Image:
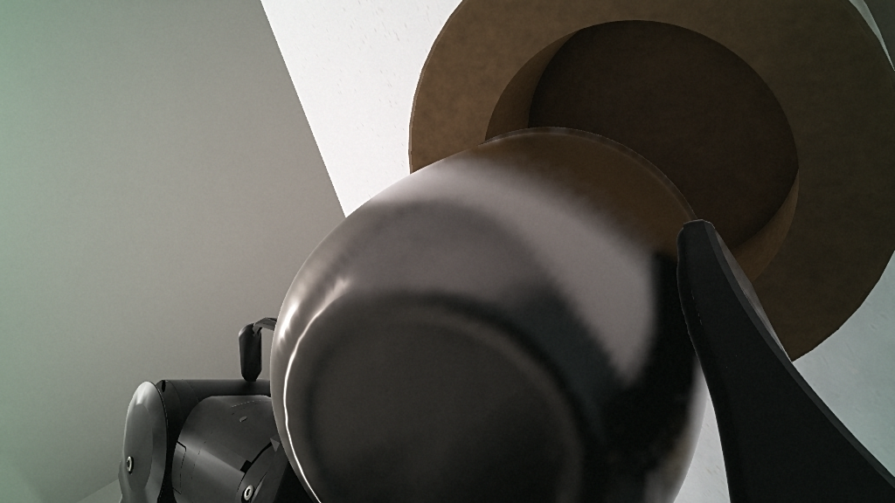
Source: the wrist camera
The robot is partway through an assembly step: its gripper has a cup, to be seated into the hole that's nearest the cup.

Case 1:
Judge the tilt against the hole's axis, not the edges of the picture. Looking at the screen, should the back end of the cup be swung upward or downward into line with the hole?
downward

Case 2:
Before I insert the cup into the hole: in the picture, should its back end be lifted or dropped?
Dropped

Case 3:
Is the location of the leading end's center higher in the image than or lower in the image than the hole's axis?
Lower

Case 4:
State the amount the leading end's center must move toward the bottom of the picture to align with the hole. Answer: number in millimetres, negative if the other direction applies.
-17

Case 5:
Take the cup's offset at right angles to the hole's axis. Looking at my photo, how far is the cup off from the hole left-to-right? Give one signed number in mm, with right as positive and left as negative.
-11 mm
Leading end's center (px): [553, 277]
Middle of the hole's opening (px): [628, 181]
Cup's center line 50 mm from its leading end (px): [483, 376]
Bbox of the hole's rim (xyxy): [482, 20, 798, 320]
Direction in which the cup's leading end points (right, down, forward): [0.36, -0.32, 0.88]
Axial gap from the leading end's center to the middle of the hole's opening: 24 mm
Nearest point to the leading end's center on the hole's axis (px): [604, 214]
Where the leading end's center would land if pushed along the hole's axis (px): [580, 240]
